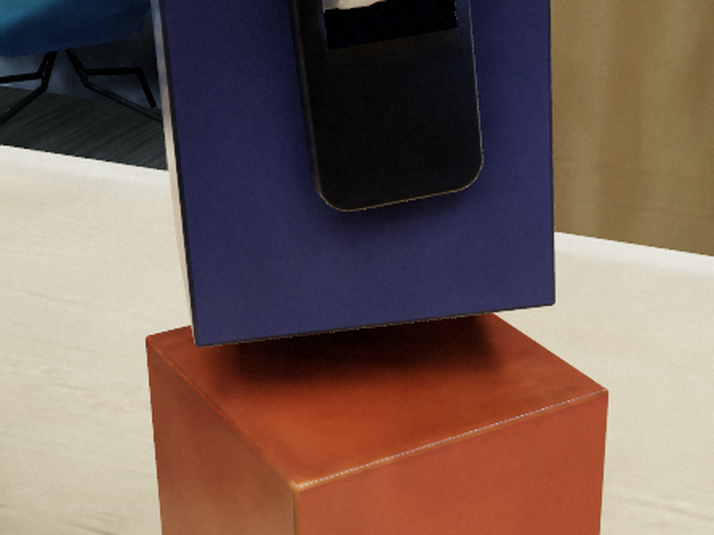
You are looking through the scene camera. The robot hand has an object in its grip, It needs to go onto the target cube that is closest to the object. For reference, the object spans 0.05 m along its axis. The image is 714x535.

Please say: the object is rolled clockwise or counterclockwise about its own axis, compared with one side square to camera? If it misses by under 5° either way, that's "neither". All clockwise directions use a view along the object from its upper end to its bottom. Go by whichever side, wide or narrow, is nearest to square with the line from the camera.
counterclockwise

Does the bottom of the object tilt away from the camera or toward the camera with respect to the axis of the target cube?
toward

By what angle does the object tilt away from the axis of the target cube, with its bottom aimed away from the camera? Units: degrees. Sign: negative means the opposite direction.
-6

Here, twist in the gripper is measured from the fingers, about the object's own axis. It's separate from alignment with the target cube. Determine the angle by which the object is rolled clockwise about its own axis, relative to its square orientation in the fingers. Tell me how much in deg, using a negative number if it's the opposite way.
6

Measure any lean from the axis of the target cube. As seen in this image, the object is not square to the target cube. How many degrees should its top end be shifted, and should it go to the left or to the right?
3 degrees, to the right

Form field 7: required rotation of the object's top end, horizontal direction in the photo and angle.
Right, 3°

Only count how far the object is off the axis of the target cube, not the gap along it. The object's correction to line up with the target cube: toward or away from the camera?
Toward

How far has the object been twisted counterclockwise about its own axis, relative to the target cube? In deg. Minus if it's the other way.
-20

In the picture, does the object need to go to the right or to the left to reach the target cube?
It needs to go to the right.

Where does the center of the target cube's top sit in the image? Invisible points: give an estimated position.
(369,360)

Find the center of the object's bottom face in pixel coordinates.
(350,272)

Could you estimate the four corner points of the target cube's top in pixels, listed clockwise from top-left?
(141,333), (426,263), (614,389), (293,489)

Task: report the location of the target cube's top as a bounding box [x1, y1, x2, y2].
[141, 263, 614, 489]

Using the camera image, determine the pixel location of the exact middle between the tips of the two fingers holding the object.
(349,168)

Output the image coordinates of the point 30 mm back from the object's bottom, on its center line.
(337,74)

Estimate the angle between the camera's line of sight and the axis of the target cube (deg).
62°

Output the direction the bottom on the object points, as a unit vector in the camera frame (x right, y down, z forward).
[0.05, 0.94, 0.34]

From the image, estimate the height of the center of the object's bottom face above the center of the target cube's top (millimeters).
9 mm

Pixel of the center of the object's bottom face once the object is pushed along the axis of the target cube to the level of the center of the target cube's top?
(351,323)
